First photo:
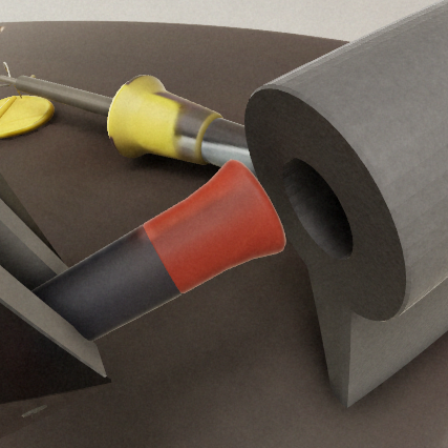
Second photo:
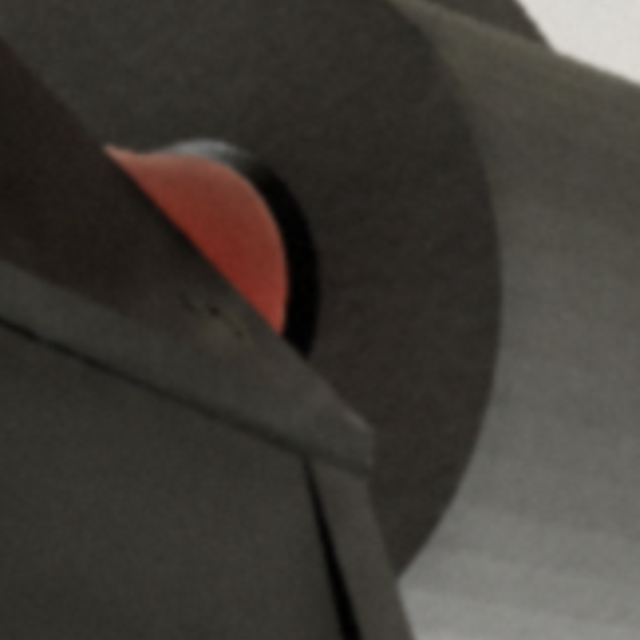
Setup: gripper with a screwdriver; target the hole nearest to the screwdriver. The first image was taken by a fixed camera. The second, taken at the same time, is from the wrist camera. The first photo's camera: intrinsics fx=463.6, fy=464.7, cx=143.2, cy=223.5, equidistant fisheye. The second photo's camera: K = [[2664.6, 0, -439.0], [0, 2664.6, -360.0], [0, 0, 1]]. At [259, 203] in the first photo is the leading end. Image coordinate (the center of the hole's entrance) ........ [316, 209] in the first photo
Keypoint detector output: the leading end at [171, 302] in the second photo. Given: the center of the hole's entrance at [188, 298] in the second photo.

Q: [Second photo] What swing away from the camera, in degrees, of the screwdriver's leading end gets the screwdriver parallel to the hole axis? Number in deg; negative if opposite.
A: -0.3
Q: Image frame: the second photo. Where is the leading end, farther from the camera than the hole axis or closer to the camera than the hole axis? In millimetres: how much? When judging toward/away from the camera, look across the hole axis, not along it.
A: 6 mm closer
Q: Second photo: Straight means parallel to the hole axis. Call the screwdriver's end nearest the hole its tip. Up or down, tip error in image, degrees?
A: Down 5.2°
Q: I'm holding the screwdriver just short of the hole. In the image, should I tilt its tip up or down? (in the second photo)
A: Up
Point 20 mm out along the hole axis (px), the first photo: [210, 273]
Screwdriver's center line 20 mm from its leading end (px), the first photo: [148, 267]
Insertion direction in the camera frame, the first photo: [0.87, -0.49, 0.05]
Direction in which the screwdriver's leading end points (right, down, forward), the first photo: [0.87, -0.49, -0.04]
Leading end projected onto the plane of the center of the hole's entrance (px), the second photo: [260, 325]
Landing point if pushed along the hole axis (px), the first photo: [299, 179]
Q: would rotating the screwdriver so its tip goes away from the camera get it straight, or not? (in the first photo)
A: yes
